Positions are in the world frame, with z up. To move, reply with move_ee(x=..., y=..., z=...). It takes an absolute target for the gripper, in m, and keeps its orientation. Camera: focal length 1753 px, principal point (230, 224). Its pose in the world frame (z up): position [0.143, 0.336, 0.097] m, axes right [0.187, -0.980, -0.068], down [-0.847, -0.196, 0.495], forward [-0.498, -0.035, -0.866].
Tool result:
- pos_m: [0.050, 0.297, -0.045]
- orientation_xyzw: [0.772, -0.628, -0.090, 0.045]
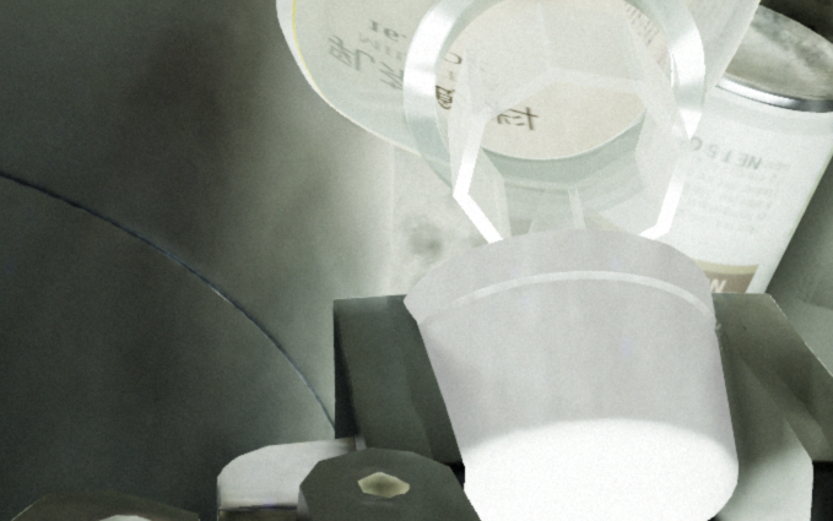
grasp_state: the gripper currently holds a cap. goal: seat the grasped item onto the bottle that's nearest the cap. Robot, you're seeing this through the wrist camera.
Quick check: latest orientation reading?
[0.772, -0.628, -0.090, 0.045]
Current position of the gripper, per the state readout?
[0.050, 0.297, -0.045]
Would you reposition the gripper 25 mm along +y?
move_ee(x=0.050, y=0.322, z=-0.045)
